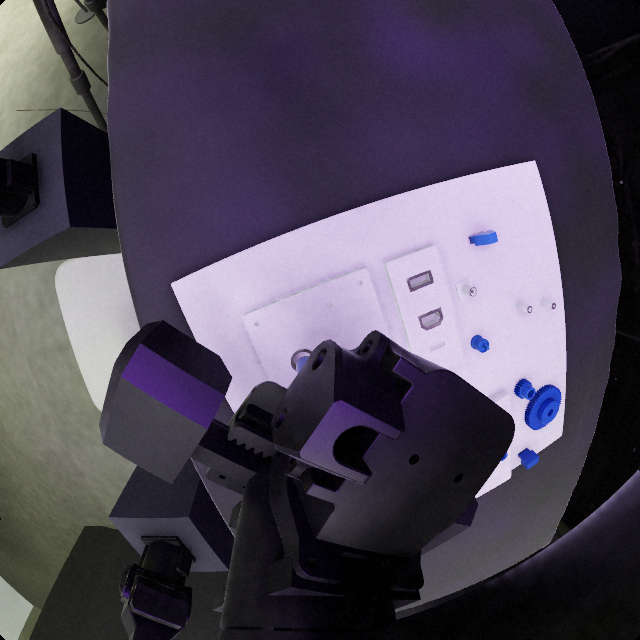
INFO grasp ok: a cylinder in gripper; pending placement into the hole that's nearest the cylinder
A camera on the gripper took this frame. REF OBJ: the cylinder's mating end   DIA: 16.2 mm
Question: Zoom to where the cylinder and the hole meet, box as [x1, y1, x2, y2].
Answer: [260, 310, 360, 410]
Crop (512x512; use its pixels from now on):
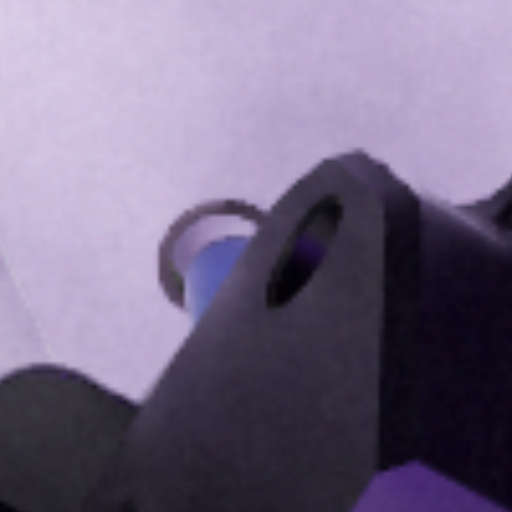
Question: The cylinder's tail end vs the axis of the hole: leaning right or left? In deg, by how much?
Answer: Hard to tell from this view: somewhere between 14.0° left and 19.0° right. A closer look or another angle would help.
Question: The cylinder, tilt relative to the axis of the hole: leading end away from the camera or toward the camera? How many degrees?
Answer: Unclear from this view: probably between 20.0° toward and 13.0° away. A closer look or another angle would help.
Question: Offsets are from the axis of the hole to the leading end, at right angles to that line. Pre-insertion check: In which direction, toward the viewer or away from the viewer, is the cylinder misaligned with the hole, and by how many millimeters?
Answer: Toward the viewer, 4.0 mm
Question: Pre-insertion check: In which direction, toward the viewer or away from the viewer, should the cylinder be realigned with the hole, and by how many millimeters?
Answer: Away from the viewer, 4.0 mm
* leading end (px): (236, 284)
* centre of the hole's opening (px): (223, 263)
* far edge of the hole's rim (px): (230, 310)
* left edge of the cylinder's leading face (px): (184, 293)
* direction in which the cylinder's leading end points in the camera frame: [-0.15, -0.19, 0.97]
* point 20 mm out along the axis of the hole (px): (230, 310)
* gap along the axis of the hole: 19.7 mm
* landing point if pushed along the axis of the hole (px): (228, 239)
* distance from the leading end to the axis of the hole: 4.2 mm
